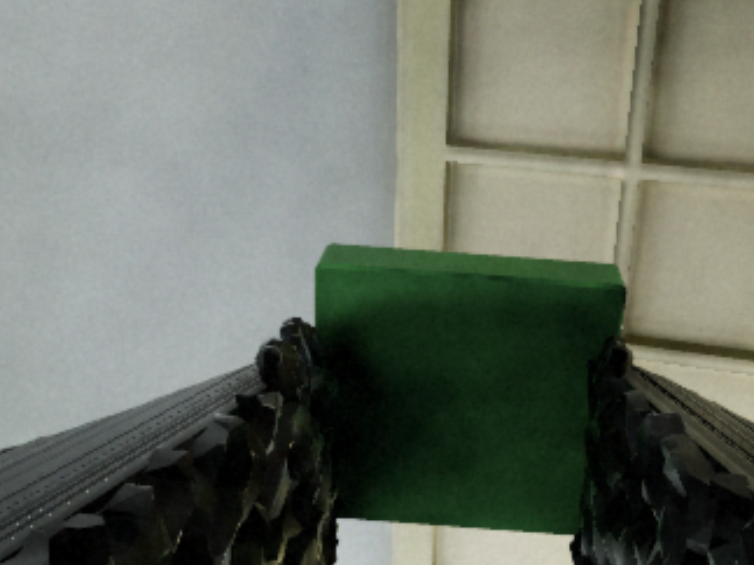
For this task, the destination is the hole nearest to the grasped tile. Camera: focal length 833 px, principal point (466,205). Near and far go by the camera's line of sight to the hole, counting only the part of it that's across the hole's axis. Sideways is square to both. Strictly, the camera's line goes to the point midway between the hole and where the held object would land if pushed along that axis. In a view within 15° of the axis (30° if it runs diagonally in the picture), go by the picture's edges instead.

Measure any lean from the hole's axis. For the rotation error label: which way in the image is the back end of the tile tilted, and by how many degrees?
Right, 11°
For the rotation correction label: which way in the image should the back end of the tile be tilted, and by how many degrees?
Left, 11°
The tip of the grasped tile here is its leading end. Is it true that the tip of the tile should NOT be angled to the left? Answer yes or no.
yes
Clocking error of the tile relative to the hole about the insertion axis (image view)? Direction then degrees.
CW 2 deg
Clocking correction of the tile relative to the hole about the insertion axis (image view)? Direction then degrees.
CCW 2 deg
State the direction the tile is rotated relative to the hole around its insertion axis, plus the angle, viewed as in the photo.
clockwise, 2°
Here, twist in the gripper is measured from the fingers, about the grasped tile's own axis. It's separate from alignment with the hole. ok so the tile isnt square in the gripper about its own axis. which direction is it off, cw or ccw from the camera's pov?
cw
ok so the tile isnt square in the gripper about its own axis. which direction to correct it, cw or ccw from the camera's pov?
ccw
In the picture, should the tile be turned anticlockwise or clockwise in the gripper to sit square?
anticlockwise
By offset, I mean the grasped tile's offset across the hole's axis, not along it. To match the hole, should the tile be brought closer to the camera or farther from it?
Farther
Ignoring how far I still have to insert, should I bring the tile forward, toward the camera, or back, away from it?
I should bring it back.
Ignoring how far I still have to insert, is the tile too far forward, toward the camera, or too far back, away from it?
It's too far forward.
